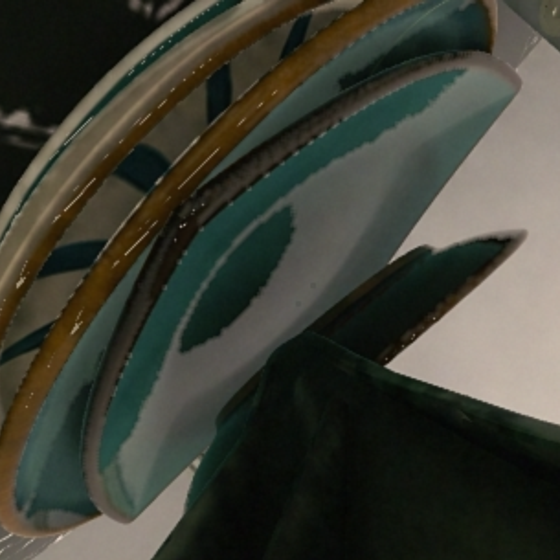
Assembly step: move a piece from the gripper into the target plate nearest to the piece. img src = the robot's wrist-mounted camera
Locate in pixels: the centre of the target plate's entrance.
[322, 281]

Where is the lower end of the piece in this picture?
[324, 335]

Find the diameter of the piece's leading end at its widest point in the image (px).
281 px

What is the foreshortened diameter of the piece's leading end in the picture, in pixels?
29 px

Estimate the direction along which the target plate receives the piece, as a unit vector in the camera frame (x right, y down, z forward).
[-0.71, -0.70, 0.06]

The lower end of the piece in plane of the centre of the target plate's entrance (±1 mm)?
No

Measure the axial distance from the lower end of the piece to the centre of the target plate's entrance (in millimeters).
15 mm

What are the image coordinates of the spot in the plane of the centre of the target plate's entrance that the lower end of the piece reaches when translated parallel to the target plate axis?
[298, 310]

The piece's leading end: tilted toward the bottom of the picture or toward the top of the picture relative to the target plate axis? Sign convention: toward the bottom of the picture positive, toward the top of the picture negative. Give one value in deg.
-5

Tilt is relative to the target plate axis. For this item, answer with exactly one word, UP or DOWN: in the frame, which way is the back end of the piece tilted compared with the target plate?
DOWN

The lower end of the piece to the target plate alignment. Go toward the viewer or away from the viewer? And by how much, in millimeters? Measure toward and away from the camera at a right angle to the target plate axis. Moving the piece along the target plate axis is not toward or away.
Hard to tell from this view: probably between 12 mm toward and 3 mm away. I'd look again from closer, or from another side.

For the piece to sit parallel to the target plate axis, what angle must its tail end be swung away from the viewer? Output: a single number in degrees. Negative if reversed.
-1

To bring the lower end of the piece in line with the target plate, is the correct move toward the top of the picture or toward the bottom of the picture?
Up

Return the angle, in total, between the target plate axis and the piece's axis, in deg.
6°
